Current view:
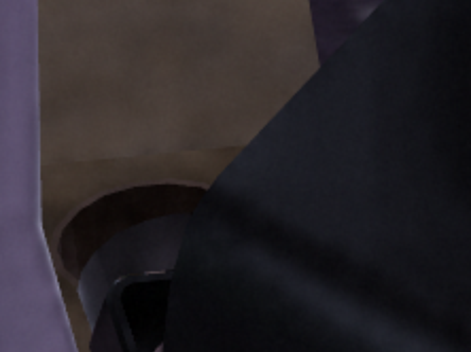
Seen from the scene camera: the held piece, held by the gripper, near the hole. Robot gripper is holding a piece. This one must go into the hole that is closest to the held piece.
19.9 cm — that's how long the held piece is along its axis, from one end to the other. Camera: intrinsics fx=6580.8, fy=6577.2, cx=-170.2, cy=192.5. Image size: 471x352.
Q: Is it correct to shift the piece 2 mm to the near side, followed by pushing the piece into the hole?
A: Not yet. That move goes the wrong way. Swing the piece's back end 10° left, pivoting on its leading end. Shift the piece 2 mm to the far side. Then push it straight in.
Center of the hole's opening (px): x=152, y=239
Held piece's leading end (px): x=161, y=269
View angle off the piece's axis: 53°
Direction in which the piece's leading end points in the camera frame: [-0.25, -0.74, 0.62]
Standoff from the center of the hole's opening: 6 mm
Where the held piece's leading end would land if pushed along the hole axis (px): x=156, y=232
